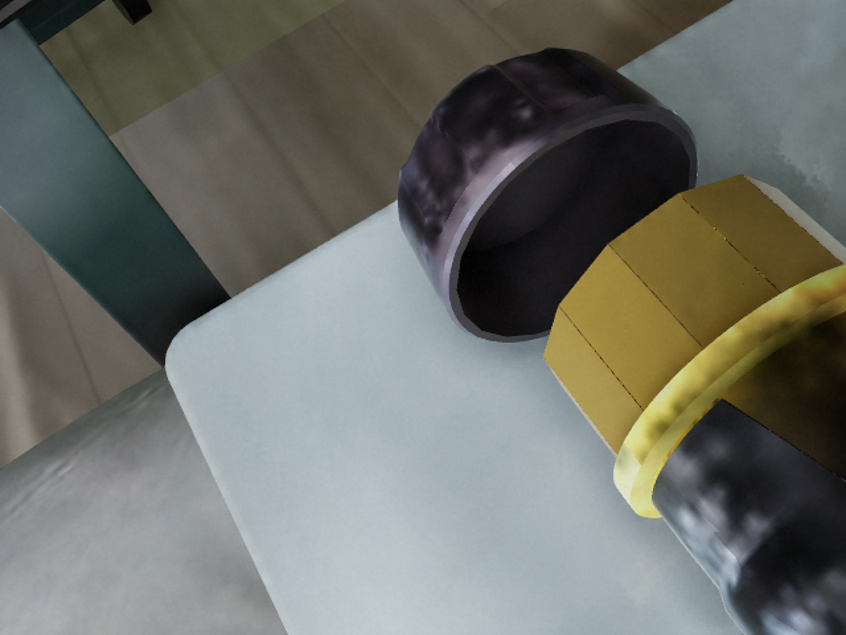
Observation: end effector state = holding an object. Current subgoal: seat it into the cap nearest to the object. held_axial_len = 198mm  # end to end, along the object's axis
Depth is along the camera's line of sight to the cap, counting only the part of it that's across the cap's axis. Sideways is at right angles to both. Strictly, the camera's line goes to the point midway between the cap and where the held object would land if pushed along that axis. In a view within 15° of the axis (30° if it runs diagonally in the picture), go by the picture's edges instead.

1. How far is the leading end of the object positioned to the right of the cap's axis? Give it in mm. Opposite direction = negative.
4.7
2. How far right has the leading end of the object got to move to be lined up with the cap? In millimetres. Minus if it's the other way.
-4.7
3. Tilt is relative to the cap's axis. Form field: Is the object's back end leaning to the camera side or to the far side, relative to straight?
The back end leans 1.7° to the far side.
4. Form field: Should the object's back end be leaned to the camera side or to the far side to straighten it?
The back end should be leaned 1.7° to the camera side.
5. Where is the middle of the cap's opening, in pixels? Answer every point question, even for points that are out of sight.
x=577, y=237
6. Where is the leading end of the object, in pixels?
x=664, y=290
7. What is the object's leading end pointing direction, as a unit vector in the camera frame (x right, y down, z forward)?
[-0.46, -0.69, 0.56]
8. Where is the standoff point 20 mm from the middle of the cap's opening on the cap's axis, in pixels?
x=645, y=314
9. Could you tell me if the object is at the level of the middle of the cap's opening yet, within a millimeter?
No
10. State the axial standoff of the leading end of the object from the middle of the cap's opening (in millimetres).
18.5
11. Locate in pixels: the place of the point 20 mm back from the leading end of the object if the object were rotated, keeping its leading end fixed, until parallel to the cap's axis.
x=747, y=379
